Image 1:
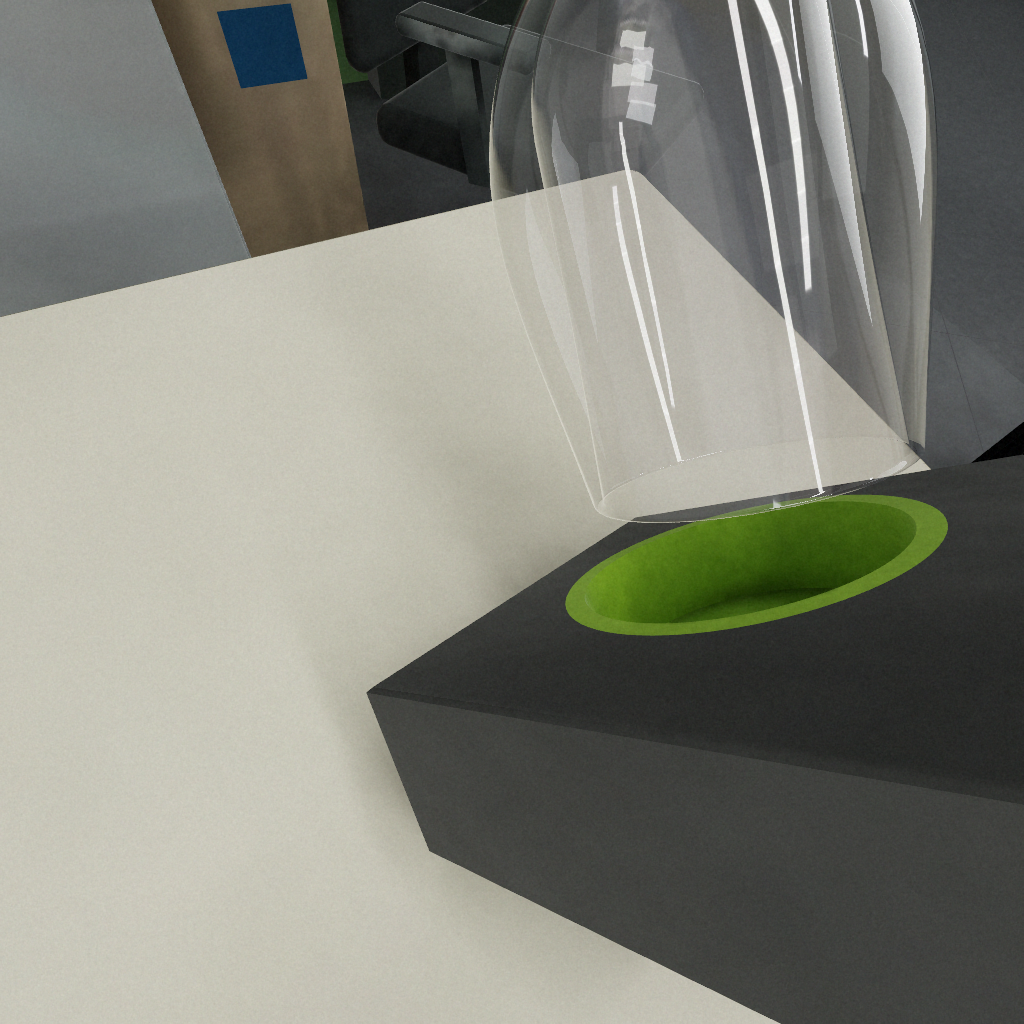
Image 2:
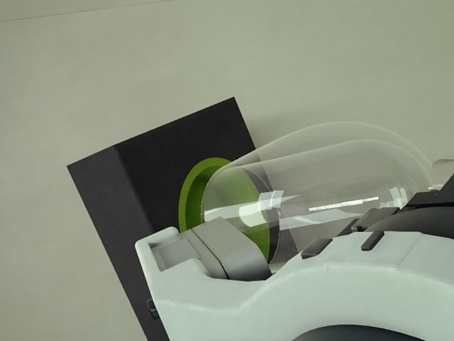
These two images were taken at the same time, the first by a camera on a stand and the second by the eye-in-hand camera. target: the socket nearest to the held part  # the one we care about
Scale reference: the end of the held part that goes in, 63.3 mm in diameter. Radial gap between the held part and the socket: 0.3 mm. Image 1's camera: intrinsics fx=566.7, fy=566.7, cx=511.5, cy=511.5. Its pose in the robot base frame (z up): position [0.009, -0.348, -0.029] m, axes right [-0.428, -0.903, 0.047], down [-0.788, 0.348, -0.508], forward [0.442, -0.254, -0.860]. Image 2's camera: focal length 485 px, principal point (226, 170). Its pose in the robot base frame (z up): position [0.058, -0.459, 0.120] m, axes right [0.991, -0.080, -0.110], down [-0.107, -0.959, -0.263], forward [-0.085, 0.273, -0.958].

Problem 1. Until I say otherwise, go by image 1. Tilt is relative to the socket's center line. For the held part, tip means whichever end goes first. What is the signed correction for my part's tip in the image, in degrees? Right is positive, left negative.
5°
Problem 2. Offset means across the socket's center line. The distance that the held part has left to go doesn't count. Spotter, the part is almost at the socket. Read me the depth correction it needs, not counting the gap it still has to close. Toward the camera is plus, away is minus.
-5.5 mm
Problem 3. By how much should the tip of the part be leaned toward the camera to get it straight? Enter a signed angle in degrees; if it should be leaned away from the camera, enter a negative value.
2°
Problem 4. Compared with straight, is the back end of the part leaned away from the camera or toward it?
Toward the camera
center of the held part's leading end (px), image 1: (741, 475)
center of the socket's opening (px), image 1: (731, 553)
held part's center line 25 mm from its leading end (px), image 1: (717, 345)
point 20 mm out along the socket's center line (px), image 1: (704, 463)
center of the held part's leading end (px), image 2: (243, 220)
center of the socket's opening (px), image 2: (228, 224)
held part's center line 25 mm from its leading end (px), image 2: (282, 213)
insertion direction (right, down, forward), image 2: [-0.75, 0.24, 0.61]
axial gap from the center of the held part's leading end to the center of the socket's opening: 16.4 mm
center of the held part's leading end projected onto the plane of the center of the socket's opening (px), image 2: (218, 226)
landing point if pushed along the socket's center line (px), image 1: (765, 554)
